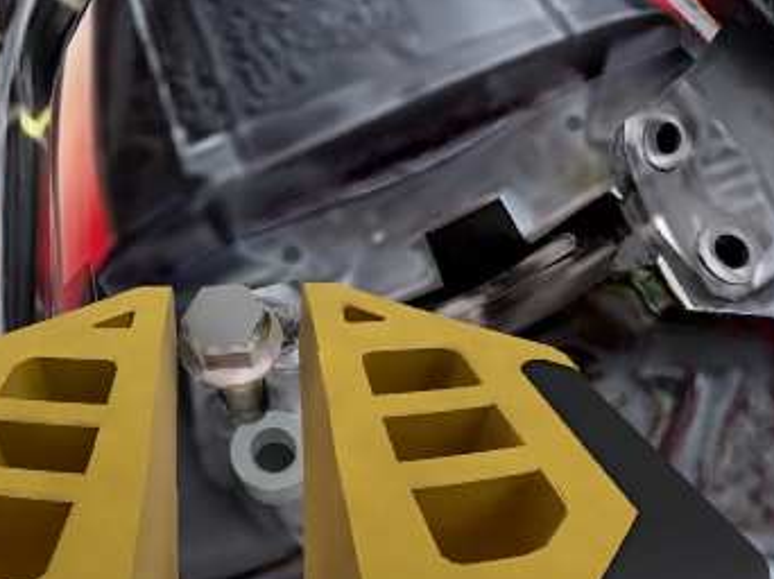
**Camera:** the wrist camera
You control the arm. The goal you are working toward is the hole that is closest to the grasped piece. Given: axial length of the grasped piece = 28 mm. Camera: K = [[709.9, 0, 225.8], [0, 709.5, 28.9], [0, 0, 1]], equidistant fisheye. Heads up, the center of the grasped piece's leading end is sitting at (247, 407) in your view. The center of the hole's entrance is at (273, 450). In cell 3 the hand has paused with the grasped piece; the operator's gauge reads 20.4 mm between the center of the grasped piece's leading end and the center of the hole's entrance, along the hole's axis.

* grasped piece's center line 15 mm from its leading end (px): (236, 364)
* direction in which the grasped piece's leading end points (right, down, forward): [0.12, 0.81, 0.58]
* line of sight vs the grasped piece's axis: 25°
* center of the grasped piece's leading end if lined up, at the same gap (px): (270, 430)
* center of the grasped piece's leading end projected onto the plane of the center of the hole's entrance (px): (253, 430)
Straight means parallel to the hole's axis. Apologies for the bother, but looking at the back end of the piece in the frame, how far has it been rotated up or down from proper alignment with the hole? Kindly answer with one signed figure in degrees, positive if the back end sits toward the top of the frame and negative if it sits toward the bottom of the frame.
+12°
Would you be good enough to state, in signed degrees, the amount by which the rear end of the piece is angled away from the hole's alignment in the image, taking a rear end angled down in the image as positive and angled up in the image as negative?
-12°
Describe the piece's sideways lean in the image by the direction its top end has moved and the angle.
Left, 2°
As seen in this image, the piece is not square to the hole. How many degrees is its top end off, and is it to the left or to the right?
2 degrees, to the left
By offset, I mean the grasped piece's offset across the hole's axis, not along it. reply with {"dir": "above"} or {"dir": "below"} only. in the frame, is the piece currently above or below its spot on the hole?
{"dir": "above"}
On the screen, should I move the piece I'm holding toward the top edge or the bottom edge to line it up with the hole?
bottom
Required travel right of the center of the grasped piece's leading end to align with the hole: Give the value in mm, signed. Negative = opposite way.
+3.4
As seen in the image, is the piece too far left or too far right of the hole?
Too far left
